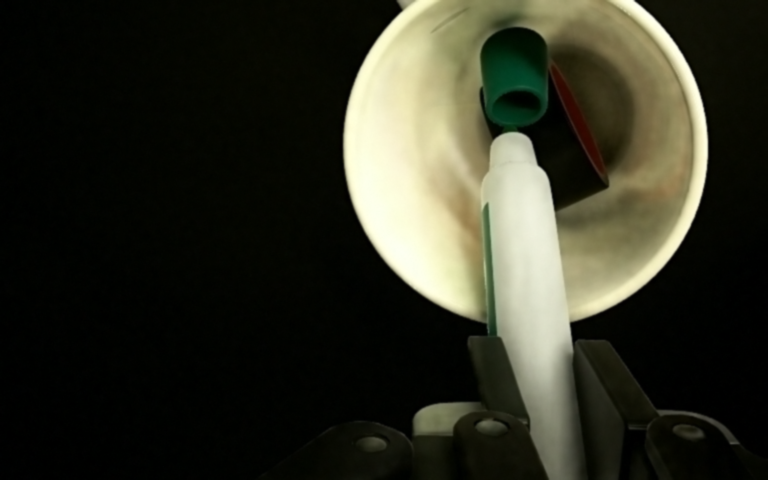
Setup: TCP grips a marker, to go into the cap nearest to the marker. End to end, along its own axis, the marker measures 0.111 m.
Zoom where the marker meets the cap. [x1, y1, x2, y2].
[360, 50, 600, 290]
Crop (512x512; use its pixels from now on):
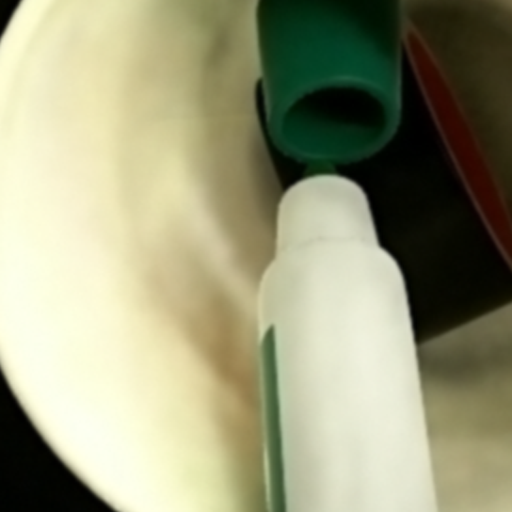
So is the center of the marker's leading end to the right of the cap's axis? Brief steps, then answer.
Leading end at [319, 167], cap at [333, 124]
Gap along the axis ≈ 3.8 mm
Pushed straight in, it lands at [319, 146]
Its miss has a component of 15.2 px to the left
Scale that way ≈ 7.88 px/mm
Offset = 15.2 / 7.88 = 1.9 mm
Answer: No
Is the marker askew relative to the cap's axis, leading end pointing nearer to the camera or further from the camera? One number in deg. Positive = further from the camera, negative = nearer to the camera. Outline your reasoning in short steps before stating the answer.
If it were straight, the marker would be seen about 47° from end-on
It's seen about 42° from end-on
Its rear end leans 47 - 42 = 5° nearer to the camera, so its leading end points further from the camera
Answer: +5
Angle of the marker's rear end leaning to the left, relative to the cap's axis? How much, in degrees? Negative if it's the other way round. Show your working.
Leading end at [319, 167]
50 mm back along its center line: [348, 476]
If it were straight, that would be at [321, 499]
The difference has a component of 26.9 px to the right
At about 9.14 px/mm, that's 26.9 / 9.14 = 2.9 mm
Its rear end leans asin(2.9 / 50) = 3° that way, so its leading end points to the left
Answer: -3
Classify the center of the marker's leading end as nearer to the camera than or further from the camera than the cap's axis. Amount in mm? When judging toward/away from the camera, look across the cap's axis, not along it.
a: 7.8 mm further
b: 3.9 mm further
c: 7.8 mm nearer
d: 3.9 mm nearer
b
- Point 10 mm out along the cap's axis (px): [334, 183]
